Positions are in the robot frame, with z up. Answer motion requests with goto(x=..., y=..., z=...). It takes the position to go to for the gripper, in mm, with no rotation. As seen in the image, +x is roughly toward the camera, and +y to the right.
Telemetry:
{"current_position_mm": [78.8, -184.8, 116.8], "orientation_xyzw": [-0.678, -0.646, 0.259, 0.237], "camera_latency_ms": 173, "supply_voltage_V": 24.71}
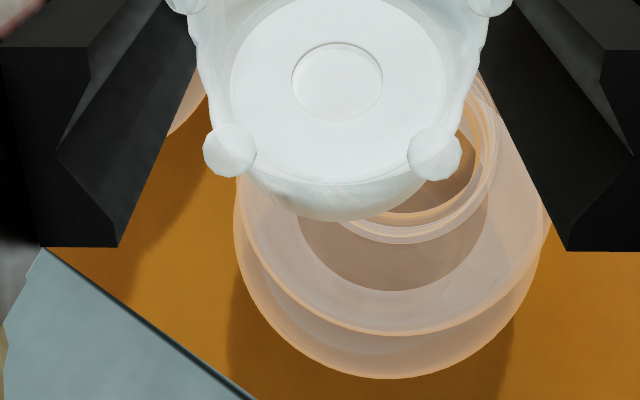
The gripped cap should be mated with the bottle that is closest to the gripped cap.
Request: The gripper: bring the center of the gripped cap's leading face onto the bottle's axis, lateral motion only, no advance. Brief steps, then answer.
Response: Now at [78.8, -184.8, 116.8]
Move by [-1.0, 11.9, 0.0]
x: 78.8 - 1.0 = 77.8
y: -184.8 + 11.9 = -172.9
z: 116.8 + 0.0 = 116.8
Final answer: goto(x=77.8, y=-172.9, z=116.8)

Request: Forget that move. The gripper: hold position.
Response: goto(x=78.8, y=-184.8, z=116.8)
